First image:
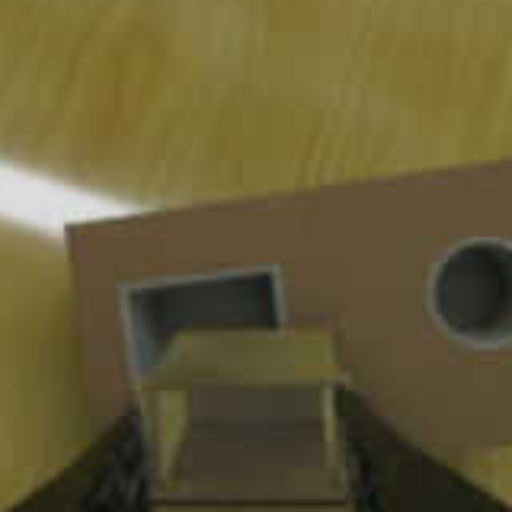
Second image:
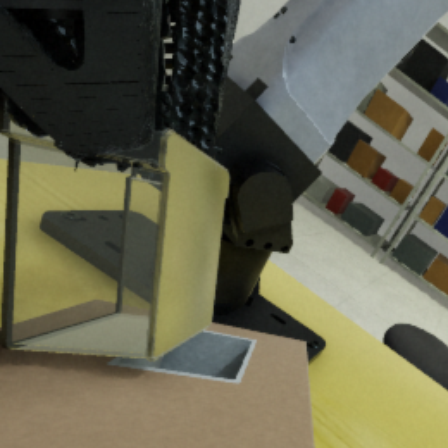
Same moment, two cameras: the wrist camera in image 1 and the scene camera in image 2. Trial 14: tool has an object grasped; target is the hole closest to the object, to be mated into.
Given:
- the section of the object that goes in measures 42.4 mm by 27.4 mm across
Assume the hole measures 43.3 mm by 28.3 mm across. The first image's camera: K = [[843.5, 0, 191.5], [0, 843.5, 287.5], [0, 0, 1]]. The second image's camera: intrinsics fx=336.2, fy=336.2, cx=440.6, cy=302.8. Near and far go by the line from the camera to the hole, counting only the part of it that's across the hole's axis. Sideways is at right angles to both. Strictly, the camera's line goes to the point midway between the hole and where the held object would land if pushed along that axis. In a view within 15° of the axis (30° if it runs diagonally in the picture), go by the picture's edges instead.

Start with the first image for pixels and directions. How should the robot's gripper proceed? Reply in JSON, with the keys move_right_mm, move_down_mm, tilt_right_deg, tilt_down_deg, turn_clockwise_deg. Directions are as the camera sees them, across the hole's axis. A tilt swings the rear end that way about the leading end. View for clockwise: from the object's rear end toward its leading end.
{"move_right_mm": -15.0, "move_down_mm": -13.1, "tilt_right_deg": -1, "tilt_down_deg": -8, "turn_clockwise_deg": -6}
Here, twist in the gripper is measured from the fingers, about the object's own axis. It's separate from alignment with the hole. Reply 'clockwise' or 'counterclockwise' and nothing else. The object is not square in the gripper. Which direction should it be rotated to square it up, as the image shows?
counterclockwise
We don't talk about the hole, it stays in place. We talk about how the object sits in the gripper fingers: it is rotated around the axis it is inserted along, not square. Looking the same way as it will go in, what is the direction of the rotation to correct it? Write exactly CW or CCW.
CCW
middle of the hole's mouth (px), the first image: x=205, y=328
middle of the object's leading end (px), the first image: x=255, y=376
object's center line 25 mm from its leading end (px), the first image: x=251, y=402
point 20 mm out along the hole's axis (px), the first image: x=196, y=334
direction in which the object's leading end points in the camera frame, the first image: [0.12, -0.17, 0.98]
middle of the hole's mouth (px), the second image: x=199, y=349
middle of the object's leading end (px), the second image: x=131, y=337
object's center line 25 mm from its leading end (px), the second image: x=138, y=251
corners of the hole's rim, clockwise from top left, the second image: x=116, y=362, x=171, y=325, x=252, y=340, x=235, y=379
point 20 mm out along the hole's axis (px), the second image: x=215, y=294
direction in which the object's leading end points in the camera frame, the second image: [-0.18, 0.98, 0.11]
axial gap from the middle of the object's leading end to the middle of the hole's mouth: 4.7 mm
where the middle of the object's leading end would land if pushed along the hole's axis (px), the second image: x=127, y=352
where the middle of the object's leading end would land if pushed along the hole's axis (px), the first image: x=256, y=373
